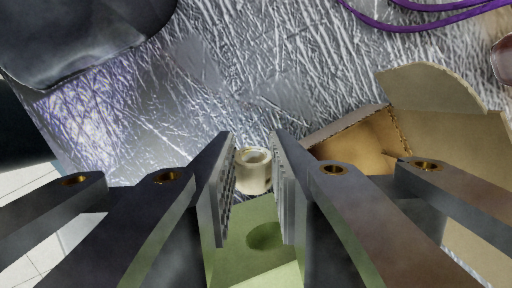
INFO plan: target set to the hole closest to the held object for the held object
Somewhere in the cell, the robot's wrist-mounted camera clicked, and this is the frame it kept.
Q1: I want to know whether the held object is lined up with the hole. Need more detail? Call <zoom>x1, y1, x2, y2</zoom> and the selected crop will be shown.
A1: <zoom>190, 110, 340, 260</zoom>
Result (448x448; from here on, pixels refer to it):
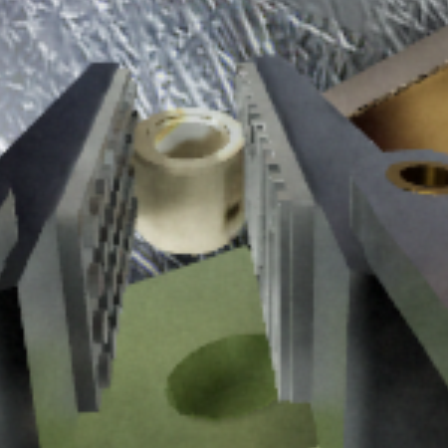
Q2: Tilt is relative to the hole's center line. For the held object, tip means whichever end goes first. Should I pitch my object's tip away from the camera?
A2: No.
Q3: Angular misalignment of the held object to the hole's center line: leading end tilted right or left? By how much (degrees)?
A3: 11° left
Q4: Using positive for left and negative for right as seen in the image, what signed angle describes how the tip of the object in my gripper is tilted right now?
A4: 11°
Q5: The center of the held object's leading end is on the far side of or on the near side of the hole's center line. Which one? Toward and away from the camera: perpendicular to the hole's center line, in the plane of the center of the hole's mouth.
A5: Far side
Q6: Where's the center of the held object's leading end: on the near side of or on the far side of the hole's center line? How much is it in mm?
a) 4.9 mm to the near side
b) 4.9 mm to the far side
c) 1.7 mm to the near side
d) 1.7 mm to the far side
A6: b
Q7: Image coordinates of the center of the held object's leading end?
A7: [190, 217]
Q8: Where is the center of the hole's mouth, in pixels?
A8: [231, 372]
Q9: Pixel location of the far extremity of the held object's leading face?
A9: [185, 183]
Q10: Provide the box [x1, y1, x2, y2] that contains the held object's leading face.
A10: [134, 184, 246, 257]
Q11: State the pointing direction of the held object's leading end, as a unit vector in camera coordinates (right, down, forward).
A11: [0.02, 0.87, 0.49]
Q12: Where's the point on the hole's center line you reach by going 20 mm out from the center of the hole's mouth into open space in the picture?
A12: [201, 263]
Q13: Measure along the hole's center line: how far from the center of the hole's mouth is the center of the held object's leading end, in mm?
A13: 26.3 mm
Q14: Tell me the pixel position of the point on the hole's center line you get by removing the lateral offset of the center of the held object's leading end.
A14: [192, 227]
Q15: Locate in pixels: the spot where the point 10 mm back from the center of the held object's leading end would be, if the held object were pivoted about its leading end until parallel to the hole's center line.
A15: [175, 162]
